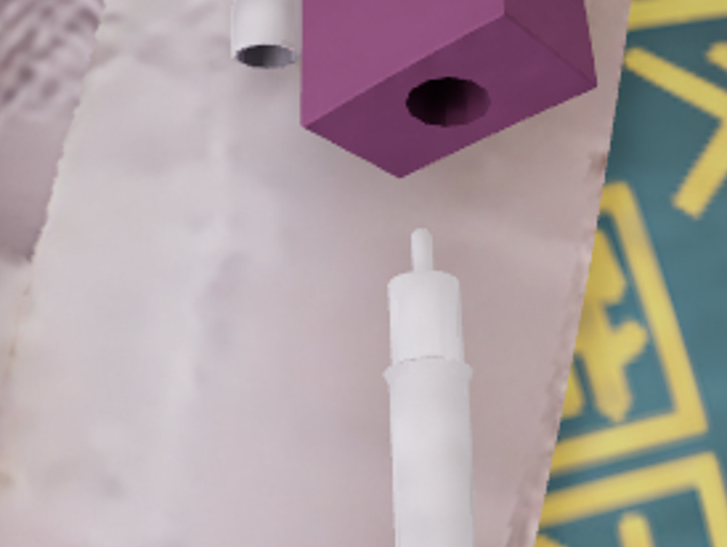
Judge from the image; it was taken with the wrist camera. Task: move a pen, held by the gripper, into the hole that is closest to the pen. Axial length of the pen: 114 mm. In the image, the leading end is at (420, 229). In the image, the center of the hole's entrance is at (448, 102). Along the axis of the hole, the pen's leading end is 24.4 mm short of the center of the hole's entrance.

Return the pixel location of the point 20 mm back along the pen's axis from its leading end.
(428, 364)
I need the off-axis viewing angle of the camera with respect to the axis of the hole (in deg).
52.7
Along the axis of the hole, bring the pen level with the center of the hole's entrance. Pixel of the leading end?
(414, 92)
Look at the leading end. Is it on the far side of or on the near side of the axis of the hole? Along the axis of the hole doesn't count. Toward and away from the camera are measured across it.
near side
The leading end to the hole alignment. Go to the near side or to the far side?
far side
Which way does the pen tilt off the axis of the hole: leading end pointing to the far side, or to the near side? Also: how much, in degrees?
4.8° to the near side
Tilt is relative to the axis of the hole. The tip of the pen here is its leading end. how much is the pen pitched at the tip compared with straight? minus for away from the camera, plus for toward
+4.8°
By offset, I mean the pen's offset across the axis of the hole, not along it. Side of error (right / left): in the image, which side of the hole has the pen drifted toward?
Left
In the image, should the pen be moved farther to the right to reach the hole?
Yes
